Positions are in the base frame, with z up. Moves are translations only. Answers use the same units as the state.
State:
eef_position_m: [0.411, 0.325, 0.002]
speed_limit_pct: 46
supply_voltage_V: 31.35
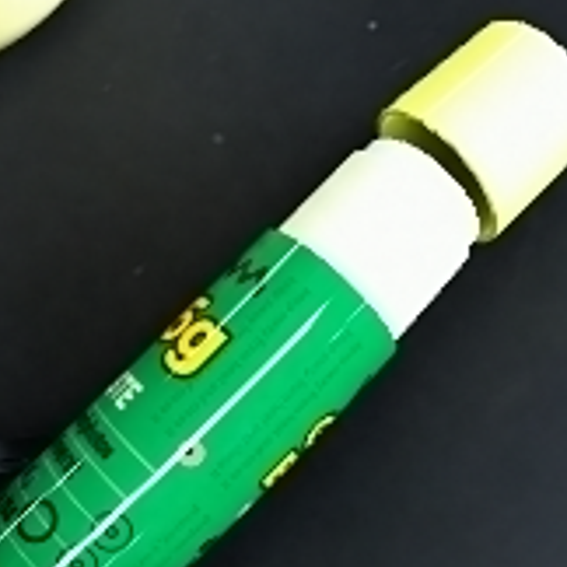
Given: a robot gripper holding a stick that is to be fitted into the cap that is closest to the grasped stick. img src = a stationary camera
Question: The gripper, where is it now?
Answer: [0.411, 0.325, 0.002]
